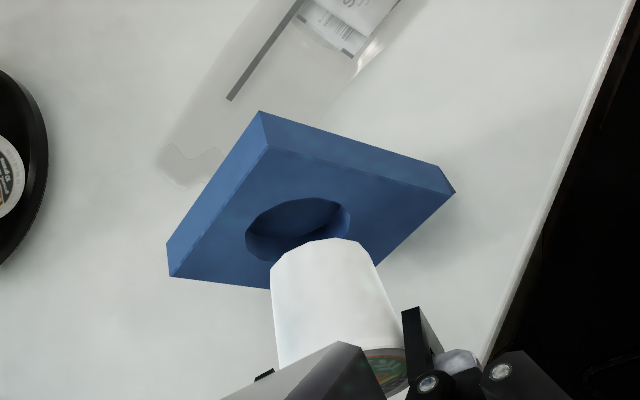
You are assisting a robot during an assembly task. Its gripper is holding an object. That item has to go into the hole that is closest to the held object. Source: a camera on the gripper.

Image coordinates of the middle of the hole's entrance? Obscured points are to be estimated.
(298, 232)

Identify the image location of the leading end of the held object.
(318, 266)

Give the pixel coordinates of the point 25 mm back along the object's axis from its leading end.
(335, 328)

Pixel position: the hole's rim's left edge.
(245, 246)

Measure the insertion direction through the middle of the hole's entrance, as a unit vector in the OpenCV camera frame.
[-0.23, -0.77, 0.60]

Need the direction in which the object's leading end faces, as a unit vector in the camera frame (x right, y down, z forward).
[-0.23, -0.77, 0.59]

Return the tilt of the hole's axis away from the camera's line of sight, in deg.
55.7°

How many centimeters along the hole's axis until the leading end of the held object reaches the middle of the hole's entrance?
1.27 cm

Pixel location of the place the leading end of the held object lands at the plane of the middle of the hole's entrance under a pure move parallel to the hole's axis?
(311, 238)

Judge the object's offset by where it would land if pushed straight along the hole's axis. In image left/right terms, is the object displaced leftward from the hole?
No

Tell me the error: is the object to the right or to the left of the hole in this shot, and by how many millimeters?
To the right, 4.1 millimeters

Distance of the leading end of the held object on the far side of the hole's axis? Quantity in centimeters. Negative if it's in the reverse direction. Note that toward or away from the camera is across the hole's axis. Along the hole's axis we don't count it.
0.62

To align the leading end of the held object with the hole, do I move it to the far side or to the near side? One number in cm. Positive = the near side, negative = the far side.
0.62
